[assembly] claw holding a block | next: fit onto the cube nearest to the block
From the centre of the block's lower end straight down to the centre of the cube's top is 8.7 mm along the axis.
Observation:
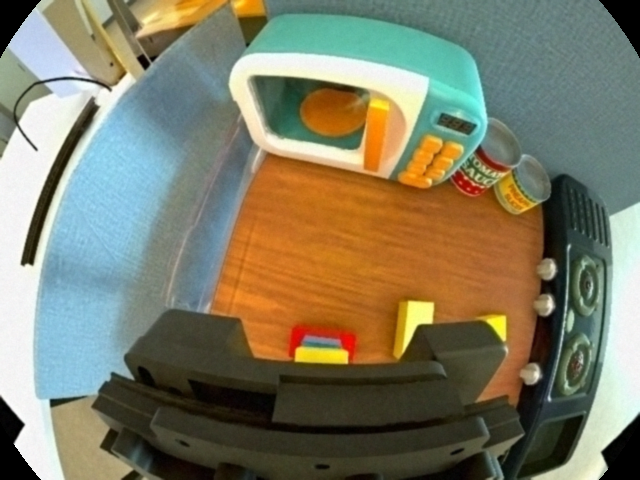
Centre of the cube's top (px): [319, 362]
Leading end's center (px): [320, 368]
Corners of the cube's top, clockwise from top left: [301, 340], [342, 346], [336, 383], [296, 378]
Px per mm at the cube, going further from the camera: 1.3
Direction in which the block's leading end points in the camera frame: [-0.01, 0.38, 0.92]
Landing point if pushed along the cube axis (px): [320, 365]
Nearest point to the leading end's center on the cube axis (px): [318, 366]
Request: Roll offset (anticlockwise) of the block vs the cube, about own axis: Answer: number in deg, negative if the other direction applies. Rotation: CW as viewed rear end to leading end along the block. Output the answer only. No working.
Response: 4
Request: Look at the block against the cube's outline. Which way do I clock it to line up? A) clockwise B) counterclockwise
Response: A
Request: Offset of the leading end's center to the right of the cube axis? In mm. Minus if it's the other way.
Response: 0.9
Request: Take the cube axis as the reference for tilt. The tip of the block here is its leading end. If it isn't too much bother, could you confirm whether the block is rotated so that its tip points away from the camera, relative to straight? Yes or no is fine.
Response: Yes
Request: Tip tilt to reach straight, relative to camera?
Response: 10° toward the camera.
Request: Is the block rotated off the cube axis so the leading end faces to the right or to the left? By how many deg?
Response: Left, 1 degree
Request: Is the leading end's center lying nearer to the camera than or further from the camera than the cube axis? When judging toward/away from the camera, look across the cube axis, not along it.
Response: Further
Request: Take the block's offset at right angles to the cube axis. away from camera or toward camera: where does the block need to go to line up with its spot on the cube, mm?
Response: toward camera, 1.7 mm
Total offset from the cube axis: 2.0 mm
